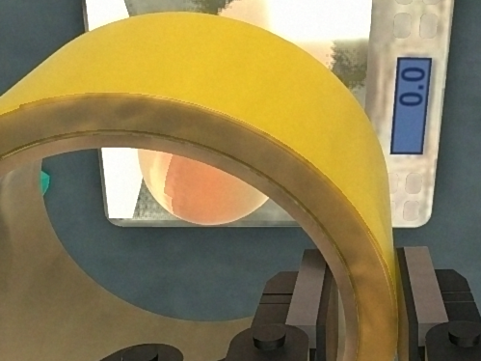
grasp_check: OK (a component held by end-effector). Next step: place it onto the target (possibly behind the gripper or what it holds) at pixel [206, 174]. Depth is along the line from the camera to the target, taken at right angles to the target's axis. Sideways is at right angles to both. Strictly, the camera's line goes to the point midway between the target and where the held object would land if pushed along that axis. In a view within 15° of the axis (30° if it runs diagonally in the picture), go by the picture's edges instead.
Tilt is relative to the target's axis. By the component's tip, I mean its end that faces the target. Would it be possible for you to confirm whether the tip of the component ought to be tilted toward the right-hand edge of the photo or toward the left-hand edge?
It ought to be tilted toward the left-hand edge.

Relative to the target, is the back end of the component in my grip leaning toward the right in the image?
No

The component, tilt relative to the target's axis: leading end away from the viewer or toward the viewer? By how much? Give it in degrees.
Away, 1°

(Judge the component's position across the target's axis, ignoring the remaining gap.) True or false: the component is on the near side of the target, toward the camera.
True

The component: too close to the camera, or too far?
Too close
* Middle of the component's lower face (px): (197, 197)
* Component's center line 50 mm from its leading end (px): (143, 324)
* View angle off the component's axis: 33°
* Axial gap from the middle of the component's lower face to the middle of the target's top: 21.5 mm
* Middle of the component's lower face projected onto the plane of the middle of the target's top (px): (210, 158)
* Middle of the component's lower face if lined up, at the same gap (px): (192, 214)
